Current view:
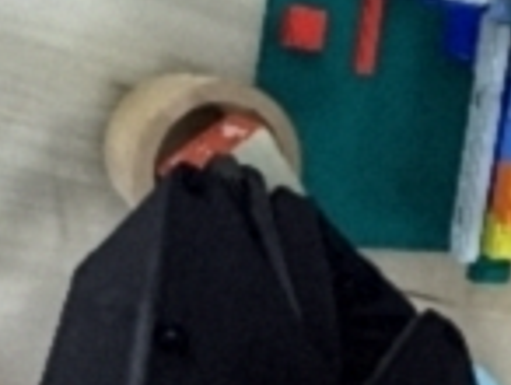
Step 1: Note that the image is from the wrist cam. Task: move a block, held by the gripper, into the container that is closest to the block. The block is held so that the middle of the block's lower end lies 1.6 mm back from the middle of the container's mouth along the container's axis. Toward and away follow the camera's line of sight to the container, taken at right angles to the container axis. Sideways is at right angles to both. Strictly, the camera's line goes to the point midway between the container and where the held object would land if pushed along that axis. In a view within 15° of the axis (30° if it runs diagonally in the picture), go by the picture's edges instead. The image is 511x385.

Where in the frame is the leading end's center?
(217, 178)

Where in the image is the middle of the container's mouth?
(221, 170)

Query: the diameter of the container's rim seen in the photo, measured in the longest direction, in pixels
136

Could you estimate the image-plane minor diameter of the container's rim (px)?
126

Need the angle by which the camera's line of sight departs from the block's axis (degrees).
22

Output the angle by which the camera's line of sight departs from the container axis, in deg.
21

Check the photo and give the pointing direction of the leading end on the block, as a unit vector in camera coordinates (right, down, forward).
[-0.37, -0.08, 0.93]

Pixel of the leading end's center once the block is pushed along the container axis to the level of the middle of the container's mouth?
(216, 177)

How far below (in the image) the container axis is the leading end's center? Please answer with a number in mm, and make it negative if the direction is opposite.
2.9
